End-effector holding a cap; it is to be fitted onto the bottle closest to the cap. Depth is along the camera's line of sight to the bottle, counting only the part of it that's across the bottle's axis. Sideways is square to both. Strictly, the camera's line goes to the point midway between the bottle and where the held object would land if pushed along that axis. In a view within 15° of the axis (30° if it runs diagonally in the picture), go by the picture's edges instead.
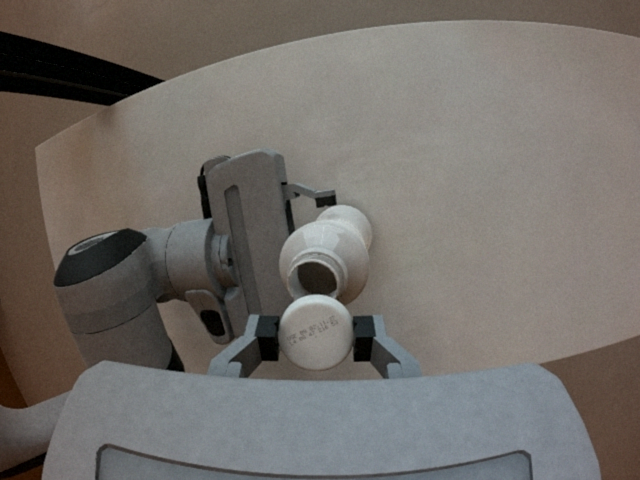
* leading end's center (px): (316, 330)
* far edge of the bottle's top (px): (302, 307)
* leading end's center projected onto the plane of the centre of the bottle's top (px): (326, 305)
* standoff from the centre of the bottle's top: 33.0 mm
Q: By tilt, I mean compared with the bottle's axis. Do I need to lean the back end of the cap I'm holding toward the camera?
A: No.
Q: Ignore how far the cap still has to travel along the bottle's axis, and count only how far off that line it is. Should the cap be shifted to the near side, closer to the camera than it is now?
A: Yes
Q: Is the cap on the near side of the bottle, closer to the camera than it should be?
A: No
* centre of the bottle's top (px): (312, 285)
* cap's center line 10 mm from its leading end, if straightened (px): (313, 338)
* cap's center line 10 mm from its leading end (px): (316, 335)
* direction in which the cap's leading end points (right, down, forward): [0.02, -0.03, 1.00]
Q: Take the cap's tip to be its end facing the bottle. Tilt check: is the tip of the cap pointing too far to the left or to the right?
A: left
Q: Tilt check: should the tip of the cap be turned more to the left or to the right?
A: right
